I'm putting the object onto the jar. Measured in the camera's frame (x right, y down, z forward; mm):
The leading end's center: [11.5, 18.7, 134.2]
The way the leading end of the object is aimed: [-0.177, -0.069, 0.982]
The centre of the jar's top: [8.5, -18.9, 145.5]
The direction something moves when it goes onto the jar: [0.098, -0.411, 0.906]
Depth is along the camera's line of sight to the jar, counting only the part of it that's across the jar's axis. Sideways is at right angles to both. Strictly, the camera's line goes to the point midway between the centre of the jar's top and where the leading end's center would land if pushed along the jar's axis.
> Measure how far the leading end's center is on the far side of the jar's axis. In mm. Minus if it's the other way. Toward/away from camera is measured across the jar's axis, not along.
29.3
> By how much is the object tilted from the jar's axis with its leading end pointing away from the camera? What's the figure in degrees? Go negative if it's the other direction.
21
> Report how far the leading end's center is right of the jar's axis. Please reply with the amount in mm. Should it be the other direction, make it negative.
6.9
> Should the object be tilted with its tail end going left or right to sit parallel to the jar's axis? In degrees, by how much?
Left, 15 degrees
